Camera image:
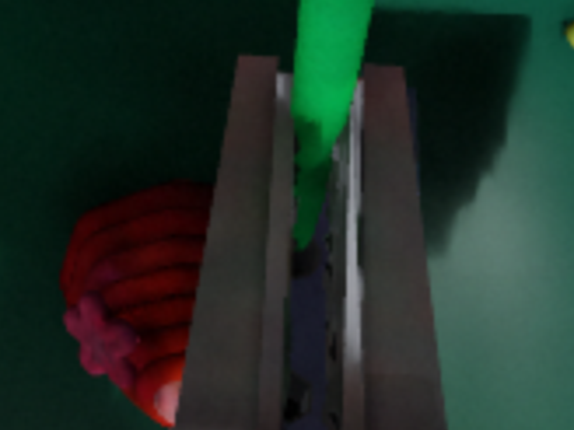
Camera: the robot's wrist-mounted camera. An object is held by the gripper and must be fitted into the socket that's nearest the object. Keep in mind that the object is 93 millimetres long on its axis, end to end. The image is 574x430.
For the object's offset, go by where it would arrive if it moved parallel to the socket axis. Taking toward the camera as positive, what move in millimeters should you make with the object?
-6 mm
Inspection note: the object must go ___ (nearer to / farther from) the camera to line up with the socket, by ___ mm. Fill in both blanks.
Farther from, 6 mm
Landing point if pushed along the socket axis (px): (280, 284)
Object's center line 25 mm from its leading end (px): (299, 182)
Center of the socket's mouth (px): (295, 254)
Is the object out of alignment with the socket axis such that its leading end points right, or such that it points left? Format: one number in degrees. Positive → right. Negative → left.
0.3
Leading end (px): (290, 234)
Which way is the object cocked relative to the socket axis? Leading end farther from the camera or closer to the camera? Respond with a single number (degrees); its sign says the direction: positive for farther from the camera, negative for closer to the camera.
2.0
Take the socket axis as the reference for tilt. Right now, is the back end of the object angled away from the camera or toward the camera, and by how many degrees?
Toward the camera, 2.0 degrees
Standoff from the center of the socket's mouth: 29 mm
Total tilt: 2.1°
